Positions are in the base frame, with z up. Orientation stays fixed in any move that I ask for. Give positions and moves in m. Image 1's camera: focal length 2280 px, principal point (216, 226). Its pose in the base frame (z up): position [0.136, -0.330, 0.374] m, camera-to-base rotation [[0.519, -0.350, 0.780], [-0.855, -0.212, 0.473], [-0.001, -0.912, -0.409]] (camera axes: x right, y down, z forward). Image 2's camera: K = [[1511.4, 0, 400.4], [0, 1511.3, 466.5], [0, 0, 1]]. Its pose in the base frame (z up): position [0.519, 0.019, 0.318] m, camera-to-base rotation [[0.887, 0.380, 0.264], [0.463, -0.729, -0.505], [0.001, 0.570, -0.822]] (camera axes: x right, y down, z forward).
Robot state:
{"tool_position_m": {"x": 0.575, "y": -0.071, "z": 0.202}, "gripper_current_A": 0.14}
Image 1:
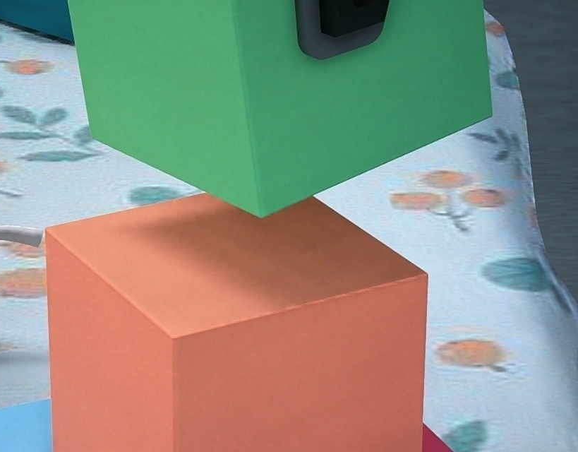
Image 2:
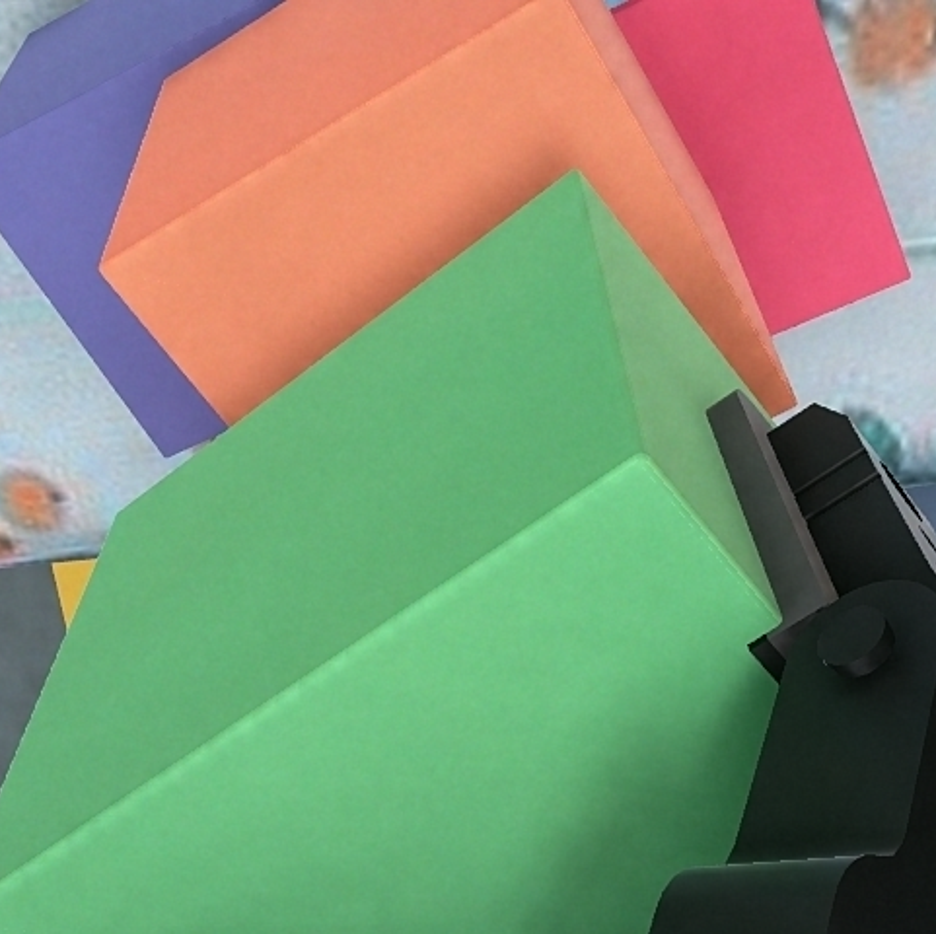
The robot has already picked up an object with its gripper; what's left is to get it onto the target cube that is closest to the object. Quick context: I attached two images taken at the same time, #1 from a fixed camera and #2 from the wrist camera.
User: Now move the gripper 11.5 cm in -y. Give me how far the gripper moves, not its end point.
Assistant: {"x": 0.000, "y": -0.115, "z": 0.000}
